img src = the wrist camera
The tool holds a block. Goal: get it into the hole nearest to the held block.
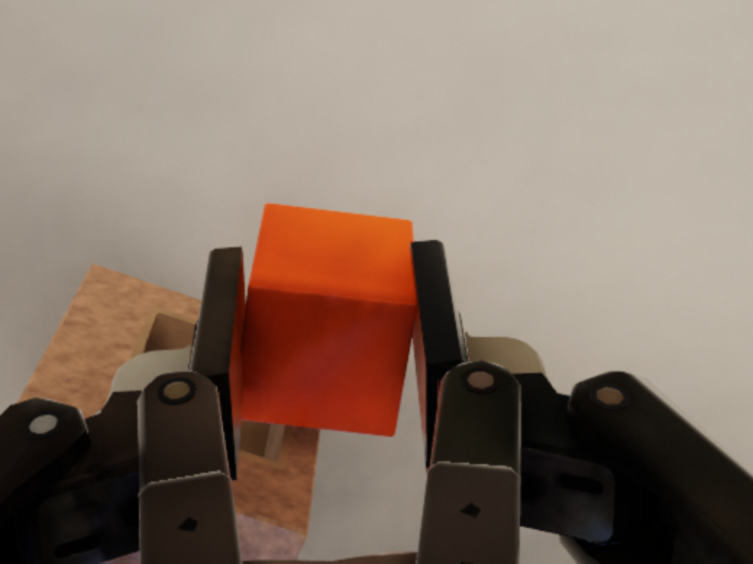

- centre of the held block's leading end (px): [317, 378]
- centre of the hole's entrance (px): [214, 382]
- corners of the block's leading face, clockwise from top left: [250, 323], [392, 340], [394, 440], [232, 421]
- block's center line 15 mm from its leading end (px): [327, 313]
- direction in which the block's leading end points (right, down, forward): [-0.13, 0.94, 0.32]
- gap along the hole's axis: 14.3 mm
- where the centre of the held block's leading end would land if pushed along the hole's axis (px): [294, 434]
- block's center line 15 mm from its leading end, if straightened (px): [343, 316]
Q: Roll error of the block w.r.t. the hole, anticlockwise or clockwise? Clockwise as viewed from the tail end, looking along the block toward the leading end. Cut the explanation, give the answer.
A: anticlockwise
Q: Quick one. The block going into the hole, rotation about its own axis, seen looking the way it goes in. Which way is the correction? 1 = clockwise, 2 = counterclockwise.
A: 1
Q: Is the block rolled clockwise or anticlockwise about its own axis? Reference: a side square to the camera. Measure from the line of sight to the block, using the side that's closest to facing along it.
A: anticlockwise
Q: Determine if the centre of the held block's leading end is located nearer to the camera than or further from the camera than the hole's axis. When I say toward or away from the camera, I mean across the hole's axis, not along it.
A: nearer
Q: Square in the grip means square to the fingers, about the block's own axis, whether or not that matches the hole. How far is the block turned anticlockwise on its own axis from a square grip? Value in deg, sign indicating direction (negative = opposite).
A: -3
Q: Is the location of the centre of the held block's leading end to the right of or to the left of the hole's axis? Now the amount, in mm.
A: 18.9 mm right
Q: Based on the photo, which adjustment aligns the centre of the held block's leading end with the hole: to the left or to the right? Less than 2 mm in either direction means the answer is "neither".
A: left
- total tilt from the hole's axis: 12°
